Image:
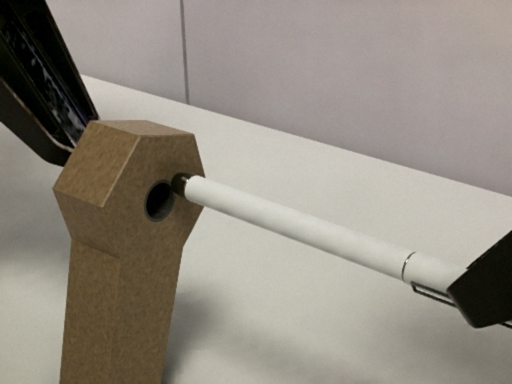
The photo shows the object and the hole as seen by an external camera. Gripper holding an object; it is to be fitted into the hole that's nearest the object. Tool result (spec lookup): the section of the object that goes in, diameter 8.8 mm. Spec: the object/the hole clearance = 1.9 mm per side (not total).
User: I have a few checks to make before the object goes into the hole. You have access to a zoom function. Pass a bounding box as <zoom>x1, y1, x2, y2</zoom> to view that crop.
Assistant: <zoom>110, 110, 260, 260</zoom>
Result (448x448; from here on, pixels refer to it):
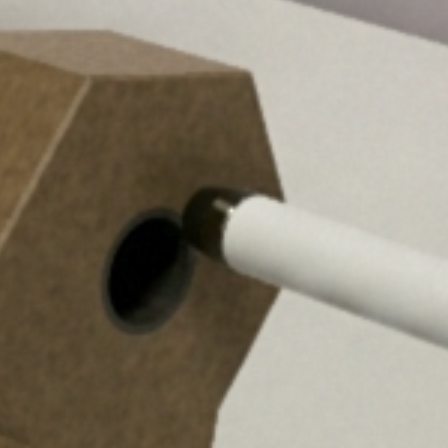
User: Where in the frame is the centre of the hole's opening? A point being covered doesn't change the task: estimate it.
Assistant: (149, 271)
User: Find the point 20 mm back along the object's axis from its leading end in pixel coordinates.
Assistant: (324, 260)
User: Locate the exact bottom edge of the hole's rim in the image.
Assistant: (130, 325)
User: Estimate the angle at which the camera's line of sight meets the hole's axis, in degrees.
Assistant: 48.3°
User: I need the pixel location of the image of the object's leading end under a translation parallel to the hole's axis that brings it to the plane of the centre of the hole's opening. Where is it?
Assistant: (170, 205)
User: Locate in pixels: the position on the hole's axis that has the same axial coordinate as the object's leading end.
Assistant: (170, 279)
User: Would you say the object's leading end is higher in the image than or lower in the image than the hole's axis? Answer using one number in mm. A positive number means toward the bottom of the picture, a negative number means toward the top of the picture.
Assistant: -8
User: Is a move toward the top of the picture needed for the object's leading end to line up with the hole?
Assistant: No
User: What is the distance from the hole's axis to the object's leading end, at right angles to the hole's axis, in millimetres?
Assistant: 8 mm
